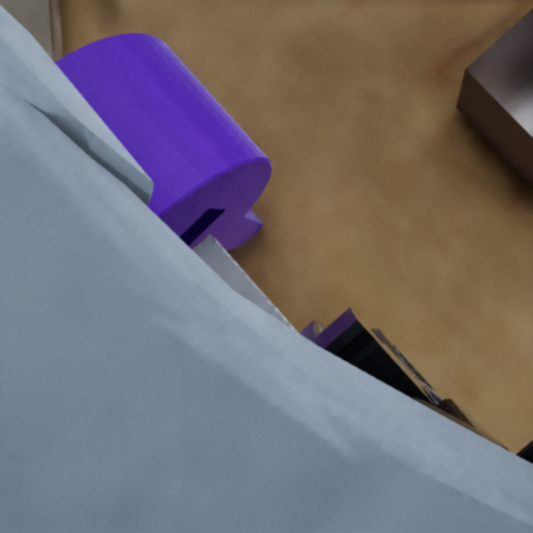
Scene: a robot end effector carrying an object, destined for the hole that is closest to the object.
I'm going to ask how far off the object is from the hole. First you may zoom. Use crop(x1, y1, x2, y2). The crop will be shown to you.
crop(80, 150, 290, 360)
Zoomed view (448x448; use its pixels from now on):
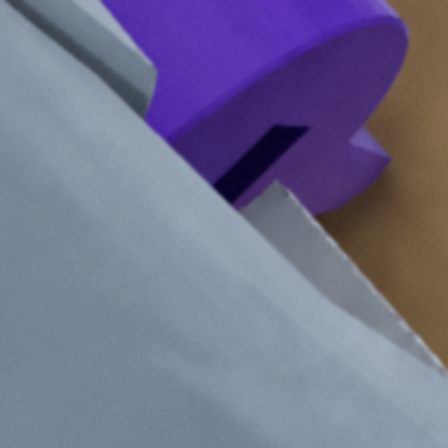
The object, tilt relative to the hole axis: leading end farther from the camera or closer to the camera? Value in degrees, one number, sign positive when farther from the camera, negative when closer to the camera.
+4
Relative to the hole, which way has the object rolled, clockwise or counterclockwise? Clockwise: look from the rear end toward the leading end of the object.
Clockwise
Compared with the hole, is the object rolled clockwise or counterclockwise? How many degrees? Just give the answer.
13° clockwise
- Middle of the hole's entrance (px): (220, 197)
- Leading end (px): (216, 237)
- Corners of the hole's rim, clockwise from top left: (125, 270), (274, 124), (311, 127), (172, 261)
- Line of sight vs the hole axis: 76°
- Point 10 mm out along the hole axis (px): (273, 259)
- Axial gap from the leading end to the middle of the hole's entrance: 4 mm
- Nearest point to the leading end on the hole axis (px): (241, 222)
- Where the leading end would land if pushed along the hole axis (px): (194, 211)
